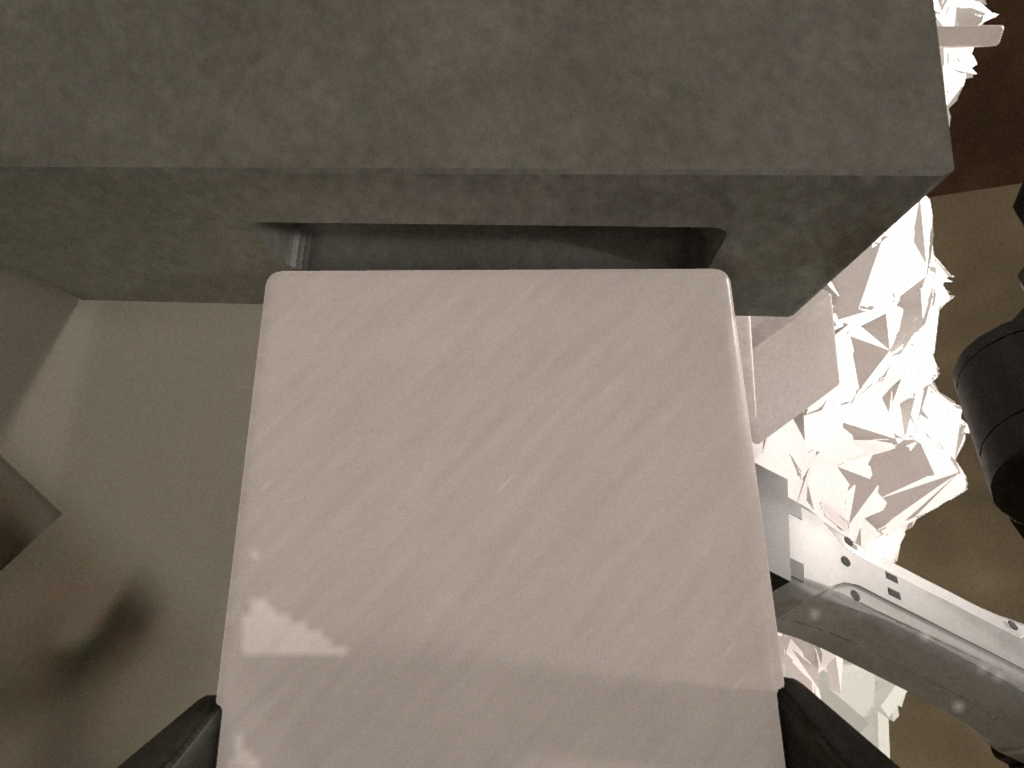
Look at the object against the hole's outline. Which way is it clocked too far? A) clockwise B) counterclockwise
A

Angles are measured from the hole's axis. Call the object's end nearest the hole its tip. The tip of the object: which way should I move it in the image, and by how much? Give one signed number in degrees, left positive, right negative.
-4°

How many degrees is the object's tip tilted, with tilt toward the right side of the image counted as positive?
-4°

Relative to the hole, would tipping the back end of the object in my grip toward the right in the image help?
No

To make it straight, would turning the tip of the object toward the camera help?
Yes

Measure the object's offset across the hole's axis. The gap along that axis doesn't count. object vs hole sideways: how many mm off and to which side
3 mm, right
